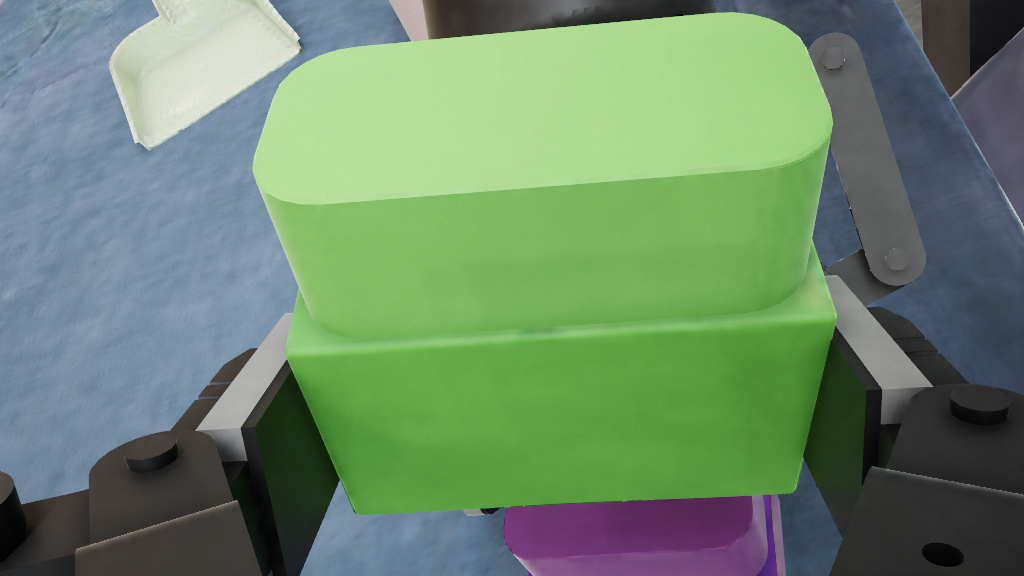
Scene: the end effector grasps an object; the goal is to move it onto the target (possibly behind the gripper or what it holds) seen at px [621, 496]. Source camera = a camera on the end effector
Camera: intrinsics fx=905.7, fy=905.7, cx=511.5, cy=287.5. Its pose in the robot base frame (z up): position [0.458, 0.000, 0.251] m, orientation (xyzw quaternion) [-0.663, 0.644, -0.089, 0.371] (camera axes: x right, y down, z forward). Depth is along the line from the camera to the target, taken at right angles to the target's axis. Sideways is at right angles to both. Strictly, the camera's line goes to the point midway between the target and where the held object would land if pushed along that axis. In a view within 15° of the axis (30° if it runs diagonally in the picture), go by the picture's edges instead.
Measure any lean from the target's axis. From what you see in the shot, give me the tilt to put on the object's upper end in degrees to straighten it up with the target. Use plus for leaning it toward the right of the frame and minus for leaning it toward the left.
-14.9°
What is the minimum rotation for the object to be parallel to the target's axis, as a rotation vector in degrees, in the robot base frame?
[-14, -5, 0]
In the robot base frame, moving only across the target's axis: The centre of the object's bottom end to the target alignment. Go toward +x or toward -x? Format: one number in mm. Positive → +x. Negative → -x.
9.1
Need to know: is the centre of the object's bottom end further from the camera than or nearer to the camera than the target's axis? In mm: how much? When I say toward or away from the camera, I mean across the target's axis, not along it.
nearer, 14.8 mm
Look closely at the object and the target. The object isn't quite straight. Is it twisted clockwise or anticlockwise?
anticlockwise
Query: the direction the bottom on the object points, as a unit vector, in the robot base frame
[-0.09, 0.25, -0.97]
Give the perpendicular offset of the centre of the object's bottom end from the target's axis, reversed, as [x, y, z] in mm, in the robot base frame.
[9.1, 13.2, 0.0]
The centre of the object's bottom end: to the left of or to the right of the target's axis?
right
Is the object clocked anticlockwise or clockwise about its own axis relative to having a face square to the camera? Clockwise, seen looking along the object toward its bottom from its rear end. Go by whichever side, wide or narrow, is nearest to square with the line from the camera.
clockwise
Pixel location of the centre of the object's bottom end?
(564, 336)
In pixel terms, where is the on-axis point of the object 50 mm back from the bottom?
(538, 85)
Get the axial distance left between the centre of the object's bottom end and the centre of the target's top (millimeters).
78.9 mm
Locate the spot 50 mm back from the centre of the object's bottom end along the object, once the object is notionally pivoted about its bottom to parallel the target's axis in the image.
(440, 116)
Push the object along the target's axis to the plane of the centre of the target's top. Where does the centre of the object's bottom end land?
(673, 531)
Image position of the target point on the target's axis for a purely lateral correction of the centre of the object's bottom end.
(501, 301)
